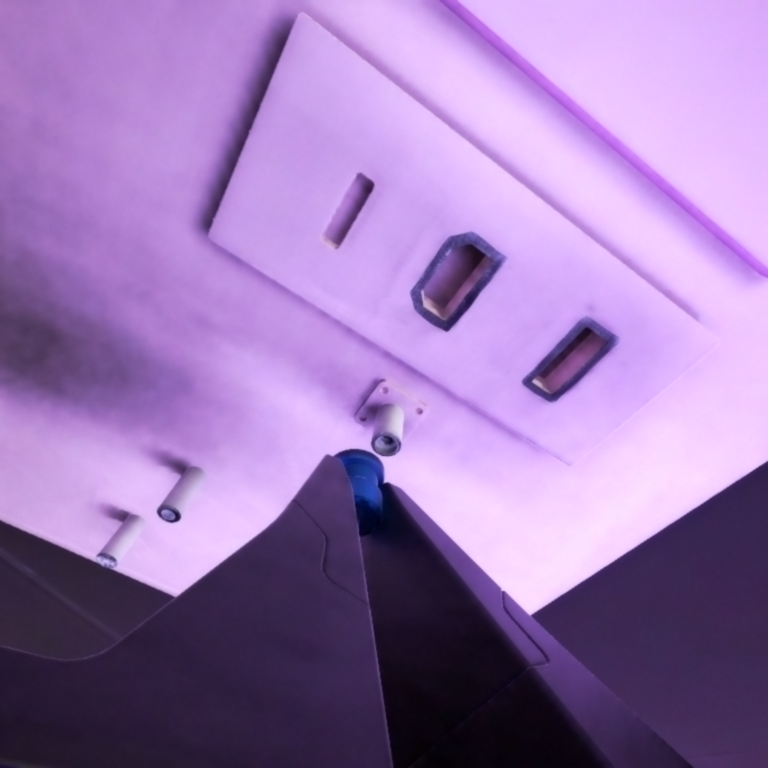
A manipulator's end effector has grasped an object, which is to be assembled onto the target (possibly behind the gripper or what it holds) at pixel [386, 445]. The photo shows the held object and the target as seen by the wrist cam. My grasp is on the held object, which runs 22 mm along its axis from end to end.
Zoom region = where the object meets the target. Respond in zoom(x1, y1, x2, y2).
zoom(290, 380, 420, 510)
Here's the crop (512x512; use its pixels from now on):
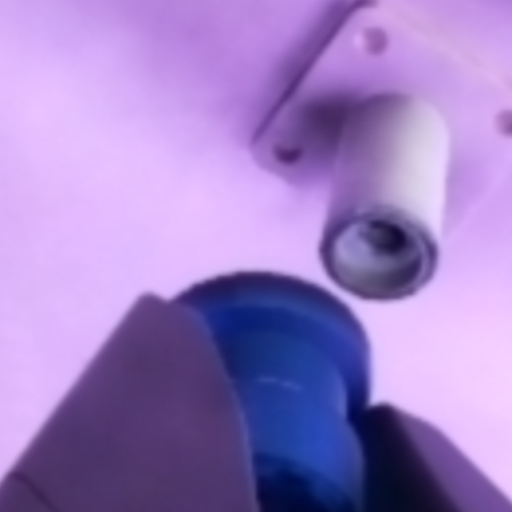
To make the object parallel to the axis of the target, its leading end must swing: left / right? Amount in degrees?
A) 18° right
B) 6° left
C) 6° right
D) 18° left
C
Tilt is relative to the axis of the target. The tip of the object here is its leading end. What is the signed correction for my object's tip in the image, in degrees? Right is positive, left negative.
6°
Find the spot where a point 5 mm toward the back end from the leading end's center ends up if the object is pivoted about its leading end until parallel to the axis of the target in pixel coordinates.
(245, 412)
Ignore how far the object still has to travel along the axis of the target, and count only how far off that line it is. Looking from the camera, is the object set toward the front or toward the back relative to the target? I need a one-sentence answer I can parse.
It is set toward the front.
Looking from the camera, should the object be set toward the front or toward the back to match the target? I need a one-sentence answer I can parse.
It should be set toward the back.
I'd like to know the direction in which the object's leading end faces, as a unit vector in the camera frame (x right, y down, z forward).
[0.00, -0.51, 0.86]
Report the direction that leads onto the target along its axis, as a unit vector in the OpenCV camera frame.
[0.09, -0.50, 0.86]
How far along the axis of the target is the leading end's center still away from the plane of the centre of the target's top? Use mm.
16.1 mm
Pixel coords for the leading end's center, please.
(258, 355)
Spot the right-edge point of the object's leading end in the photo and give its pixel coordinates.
(371, 367)
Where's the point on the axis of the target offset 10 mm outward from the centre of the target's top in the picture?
(364, 353)
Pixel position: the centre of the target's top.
(378, 257)
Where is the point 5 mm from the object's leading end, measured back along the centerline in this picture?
(254, 413)
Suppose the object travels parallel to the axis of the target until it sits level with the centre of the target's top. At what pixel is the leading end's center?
(293, 198)
